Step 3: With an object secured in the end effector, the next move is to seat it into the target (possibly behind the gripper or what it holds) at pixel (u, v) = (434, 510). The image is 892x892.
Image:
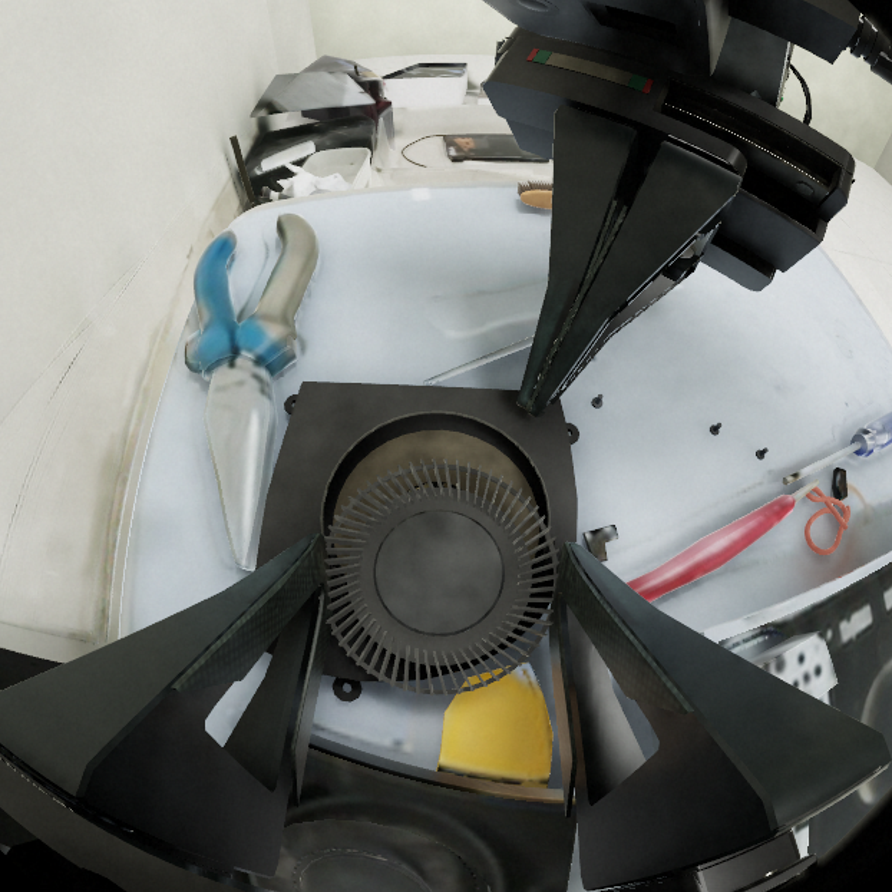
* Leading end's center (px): (439, 574)
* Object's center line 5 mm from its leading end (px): (438, 571)
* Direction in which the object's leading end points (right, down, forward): [-0.01, 0.50, 0.87]
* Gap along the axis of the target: 3 mm
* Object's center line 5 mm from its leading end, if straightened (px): (438, 571)
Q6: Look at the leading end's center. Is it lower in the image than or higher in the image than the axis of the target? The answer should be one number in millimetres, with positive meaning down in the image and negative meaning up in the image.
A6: 18
